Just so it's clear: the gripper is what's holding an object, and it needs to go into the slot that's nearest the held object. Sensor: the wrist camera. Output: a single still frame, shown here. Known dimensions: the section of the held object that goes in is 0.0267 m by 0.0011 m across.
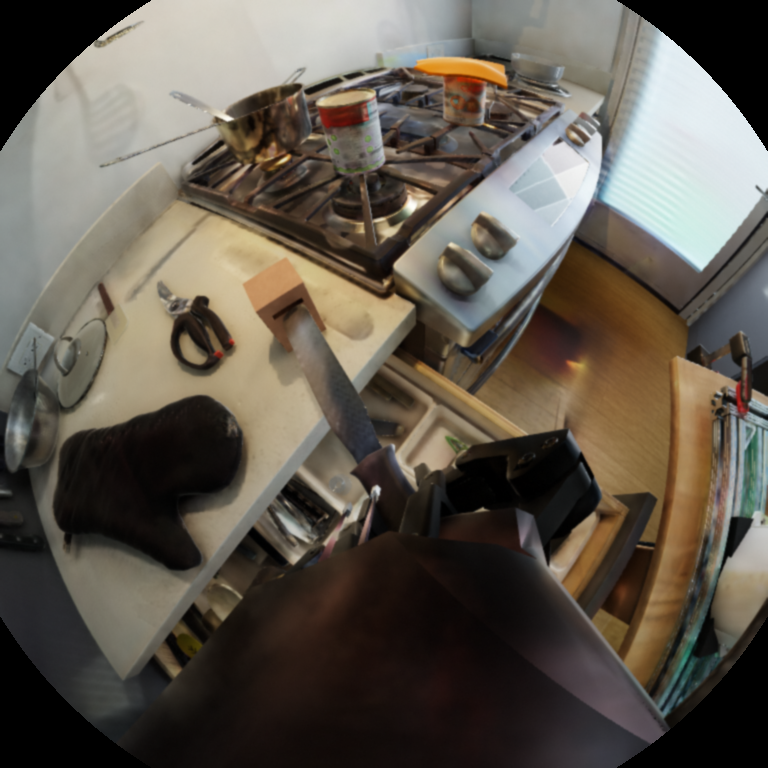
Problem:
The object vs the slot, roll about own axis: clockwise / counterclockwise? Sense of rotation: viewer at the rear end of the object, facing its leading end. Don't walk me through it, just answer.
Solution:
counterclockwise
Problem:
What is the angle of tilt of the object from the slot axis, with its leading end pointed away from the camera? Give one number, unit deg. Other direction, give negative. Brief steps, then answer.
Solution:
If it were straight, the object would be seen about 49° from end-on
It's seen about 39° from end-on
Its rear end leans 49 - 39 = 10° toward the camera, so its leading end points away from the camera
Answer: 10
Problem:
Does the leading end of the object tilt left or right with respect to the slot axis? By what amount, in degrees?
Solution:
right, 2°
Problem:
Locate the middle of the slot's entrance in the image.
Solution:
(287, 308)
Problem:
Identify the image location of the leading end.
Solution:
(290, 309)
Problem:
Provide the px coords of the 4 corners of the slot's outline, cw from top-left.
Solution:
(271, 316), (301, 297), (304, 301), (273, 320)
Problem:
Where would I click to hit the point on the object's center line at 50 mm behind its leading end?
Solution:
(309, 344)
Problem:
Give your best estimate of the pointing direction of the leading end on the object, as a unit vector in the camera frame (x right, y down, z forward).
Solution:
[-0.49, -0.71, 0.51]
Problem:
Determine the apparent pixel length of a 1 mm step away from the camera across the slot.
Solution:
0.7
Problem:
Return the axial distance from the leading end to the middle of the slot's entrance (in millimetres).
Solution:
1.7 mm
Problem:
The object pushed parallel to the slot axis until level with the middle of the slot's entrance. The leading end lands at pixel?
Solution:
(289, 308)
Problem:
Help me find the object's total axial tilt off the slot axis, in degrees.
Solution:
10°
